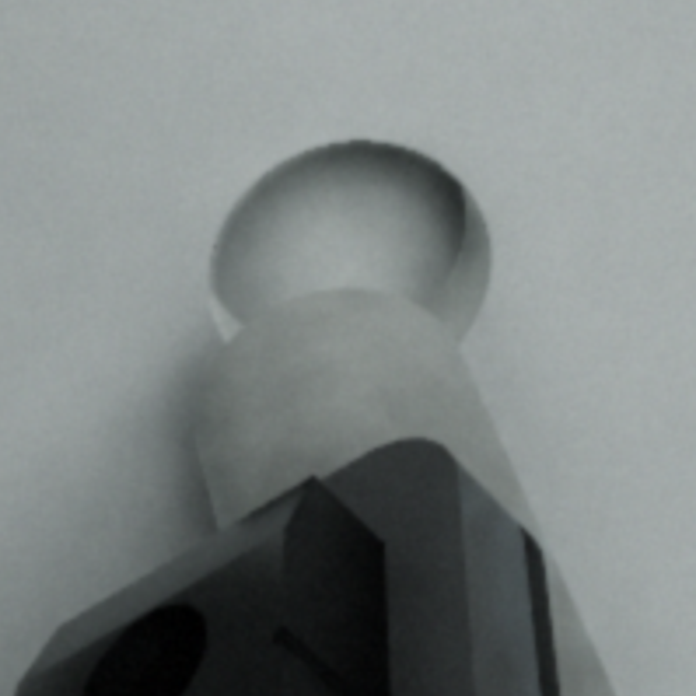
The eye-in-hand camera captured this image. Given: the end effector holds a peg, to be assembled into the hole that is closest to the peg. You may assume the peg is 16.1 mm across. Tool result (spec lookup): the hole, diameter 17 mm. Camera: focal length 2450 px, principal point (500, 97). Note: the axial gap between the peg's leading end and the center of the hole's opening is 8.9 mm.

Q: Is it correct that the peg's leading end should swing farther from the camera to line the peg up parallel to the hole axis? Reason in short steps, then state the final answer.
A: If it were straight, the peg would be seen about 29° from end-on
It's seen about 35° from end-on
Its back end leans 35 - 29 = 6° farther from the camera, so its leading end points closer to the camera
So: yes
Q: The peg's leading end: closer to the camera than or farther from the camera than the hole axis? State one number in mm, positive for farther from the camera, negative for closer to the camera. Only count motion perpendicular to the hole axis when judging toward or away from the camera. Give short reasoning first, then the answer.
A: Leading end at (332, 404), hole at (352, 275)
Gap along the axis ≈ 8.9 mm
Pushed straight in, it lands at (308, 337)
Its miss has a component of 42.7 px farther from the camera
Scale that way ≈ 14.62 px/mm
Offset = 42.7 / 14.62 = 2.9 mm
So: 2.9
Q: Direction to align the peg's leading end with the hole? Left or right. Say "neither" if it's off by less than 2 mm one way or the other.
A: right
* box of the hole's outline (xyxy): [210, 142, 489, 401]
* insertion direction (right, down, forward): [-0.22, -0.35, 0.91]
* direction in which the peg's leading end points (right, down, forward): [-0.25, -0.43, 0.87]
